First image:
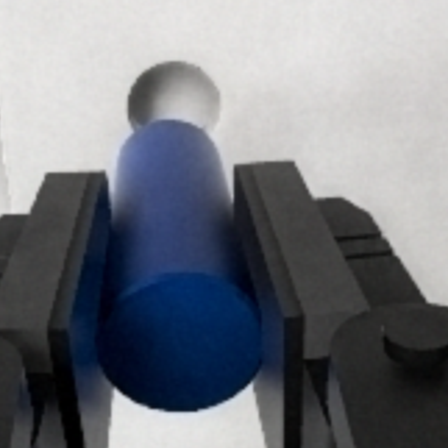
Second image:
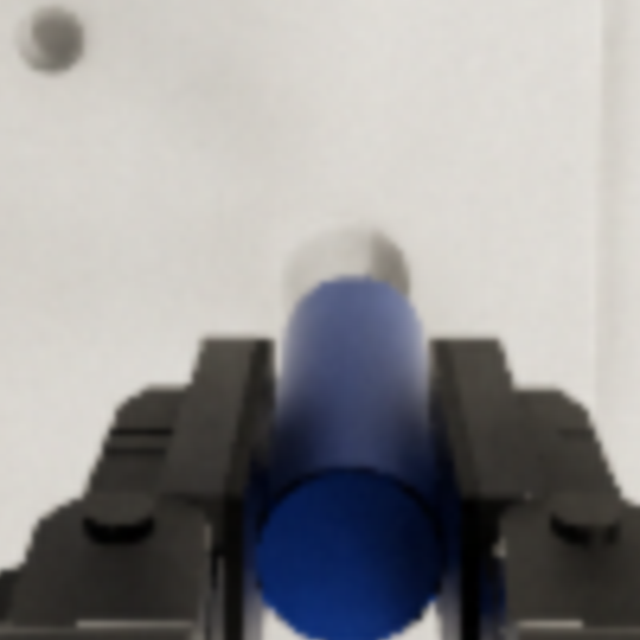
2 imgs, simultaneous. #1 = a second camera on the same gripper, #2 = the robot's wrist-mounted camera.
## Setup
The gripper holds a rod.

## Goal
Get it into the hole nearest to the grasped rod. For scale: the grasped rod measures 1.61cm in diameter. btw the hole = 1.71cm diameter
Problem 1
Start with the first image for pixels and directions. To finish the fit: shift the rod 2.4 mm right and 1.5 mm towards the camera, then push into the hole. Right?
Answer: Yes. It's already straight, so go ahead.
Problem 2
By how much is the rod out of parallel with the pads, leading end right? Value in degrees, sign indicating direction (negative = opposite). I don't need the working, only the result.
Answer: -1
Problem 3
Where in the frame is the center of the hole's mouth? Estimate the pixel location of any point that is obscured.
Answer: (174,107)
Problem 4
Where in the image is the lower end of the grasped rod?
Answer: (169,169)
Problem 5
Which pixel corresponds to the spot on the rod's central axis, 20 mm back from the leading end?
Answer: (172,223)
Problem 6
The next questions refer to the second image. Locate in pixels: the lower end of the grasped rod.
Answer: (354,343)
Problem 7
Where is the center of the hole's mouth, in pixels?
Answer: (342,284)
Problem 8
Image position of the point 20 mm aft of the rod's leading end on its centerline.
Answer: (352,415)
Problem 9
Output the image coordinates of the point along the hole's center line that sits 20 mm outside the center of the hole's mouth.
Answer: (336,336)
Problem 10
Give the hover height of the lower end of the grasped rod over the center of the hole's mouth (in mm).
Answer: 26.7
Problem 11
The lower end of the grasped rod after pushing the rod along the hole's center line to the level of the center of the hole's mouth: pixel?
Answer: (360,272)
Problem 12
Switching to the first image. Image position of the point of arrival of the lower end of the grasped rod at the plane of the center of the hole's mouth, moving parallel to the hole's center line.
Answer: (162,117)
